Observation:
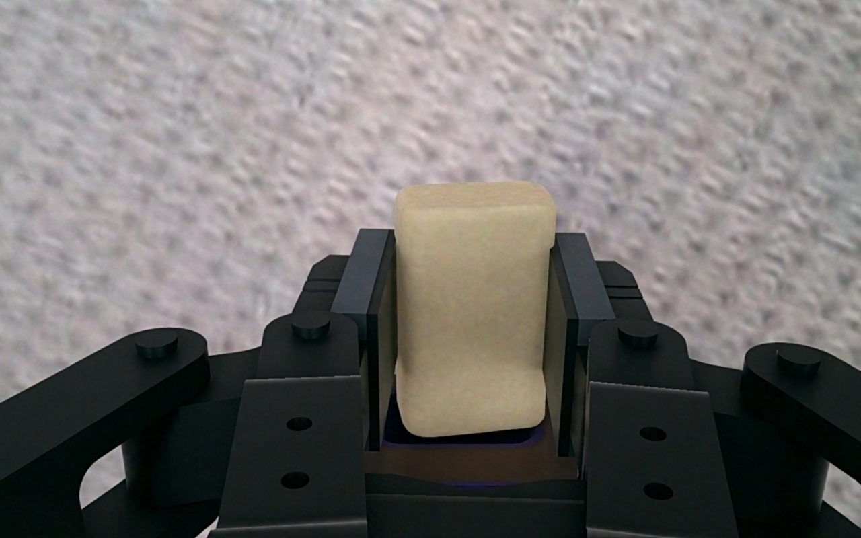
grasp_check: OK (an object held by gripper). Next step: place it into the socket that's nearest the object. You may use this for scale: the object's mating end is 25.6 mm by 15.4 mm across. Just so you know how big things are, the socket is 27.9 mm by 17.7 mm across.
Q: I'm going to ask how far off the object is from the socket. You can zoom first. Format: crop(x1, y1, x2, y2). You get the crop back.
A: crop(220, 110, 590, 480)
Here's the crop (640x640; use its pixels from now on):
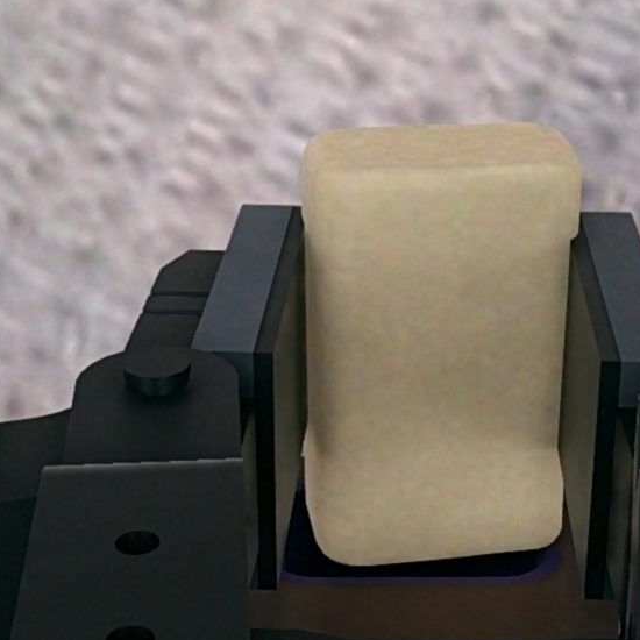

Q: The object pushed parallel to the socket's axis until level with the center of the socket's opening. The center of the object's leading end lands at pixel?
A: (431, 531)

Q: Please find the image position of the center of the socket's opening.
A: (409, 529)

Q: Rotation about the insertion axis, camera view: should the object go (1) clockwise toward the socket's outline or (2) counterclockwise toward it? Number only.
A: 1

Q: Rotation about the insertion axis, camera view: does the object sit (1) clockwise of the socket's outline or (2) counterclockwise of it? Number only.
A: 2

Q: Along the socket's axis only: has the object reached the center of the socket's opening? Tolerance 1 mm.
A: yes

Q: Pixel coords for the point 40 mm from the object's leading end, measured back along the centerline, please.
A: (441, 162)

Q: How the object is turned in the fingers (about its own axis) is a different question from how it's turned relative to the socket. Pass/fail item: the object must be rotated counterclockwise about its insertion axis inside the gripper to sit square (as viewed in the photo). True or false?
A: False

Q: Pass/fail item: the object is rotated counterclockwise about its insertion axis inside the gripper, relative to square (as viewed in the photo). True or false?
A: True

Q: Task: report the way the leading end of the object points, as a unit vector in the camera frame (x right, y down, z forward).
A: [-0.01, 0.92, 0.40]

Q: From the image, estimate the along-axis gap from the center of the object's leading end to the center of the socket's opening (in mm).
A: 1 mm

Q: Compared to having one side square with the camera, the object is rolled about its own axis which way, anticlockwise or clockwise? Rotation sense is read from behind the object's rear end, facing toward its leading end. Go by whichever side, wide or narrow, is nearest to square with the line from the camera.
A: anticlockwise

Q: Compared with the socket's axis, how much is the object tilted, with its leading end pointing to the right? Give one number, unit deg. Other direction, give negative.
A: -1

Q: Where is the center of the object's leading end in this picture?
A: (431, 524)

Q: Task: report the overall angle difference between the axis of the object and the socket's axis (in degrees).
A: 2°
